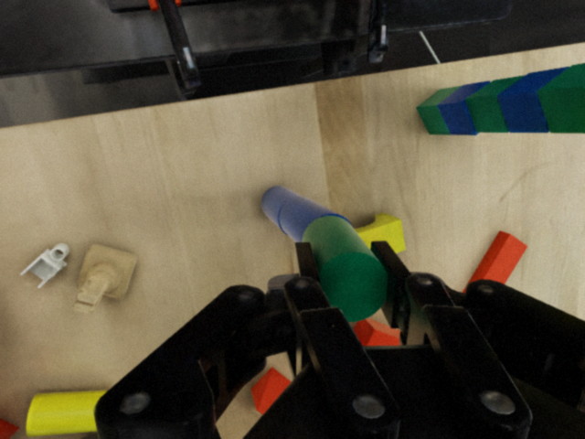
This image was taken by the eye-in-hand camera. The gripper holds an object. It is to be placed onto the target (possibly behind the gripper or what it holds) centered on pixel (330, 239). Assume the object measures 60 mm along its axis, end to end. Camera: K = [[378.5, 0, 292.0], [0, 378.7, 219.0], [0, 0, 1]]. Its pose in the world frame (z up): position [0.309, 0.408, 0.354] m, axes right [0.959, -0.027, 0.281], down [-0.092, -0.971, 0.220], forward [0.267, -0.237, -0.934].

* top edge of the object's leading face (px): (329, 215)
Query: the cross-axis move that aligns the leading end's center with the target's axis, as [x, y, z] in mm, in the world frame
[3.5, -1.0, 0.0]
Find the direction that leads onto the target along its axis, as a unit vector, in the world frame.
[0.00, 0.00, -1.00]
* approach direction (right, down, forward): [-0.28, -0.22, 0.93]
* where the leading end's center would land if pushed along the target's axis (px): (324, 238)
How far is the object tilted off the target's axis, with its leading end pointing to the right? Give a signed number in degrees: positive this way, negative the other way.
13
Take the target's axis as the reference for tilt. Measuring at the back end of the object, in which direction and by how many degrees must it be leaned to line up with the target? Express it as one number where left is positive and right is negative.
-13°
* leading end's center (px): (329, 241)
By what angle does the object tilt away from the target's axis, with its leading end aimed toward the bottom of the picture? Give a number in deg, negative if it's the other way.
-1
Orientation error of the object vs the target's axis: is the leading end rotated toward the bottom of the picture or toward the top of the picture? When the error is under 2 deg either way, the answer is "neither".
neither
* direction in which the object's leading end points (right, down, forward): [-0.06, -0.25, 0.97]
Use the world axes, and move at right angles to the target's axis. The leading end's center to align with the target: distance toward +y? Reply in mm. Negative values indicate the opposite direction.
-1
